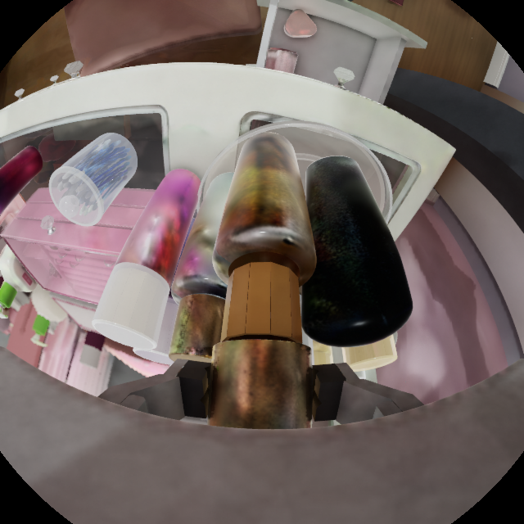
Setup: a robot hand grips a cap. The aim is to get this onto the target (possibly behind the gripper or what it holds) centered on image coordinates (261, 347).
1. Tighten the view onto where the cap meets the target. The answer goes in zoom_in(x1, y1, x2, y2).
zoom_in(190, 300, 350, 460)
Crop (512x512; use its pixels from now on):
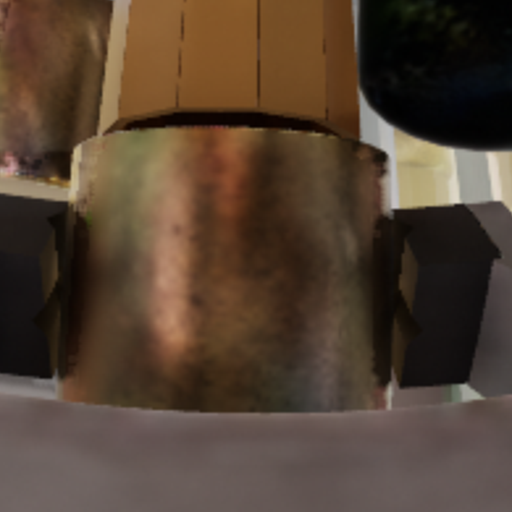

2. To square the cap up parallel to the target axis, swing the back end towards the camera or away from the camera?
Towards

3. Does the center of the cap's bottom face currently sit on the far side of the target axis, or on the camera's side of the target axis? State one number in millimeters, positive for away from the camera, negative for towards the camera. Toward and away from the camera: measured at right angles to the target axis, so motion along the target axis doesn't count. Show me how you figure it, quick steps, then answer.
Leading end at (232, 164), target at (230, 152)
Gap along the axis ≈ 2.1 mm
Pushed straight on, it lands at (232, 149)
Its miss has a component of 3.4 px towards the camera
Scale that way ≈ 2.24 px/mm
Offset = 3.4 / 2.24 = 1.5 mm
=> -1.5

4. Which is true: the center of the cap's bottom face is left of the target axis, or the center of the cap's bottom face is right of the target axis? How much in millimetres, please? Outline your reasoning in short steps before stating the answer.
Leading end at (232, 164), target at (230, 152)
Gap along the axis ≈ 2.1 mm
Pushed straight on, it lands at (232, 149)
Its miss has a component of 1.8 px right
Scale that way ≈ 7.76 px/mm
Offset = 1.8 / 7.76 = 0.2 mm
=> 0.2 mm right

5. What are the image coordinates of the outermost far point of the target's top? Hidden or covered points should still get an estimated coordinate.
(229, 184)

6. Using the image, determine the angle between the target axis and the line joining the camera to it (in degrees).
73

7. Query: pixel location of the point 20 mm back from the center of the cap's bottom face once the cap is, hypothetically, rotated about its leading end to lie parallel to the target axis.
(228, 318)
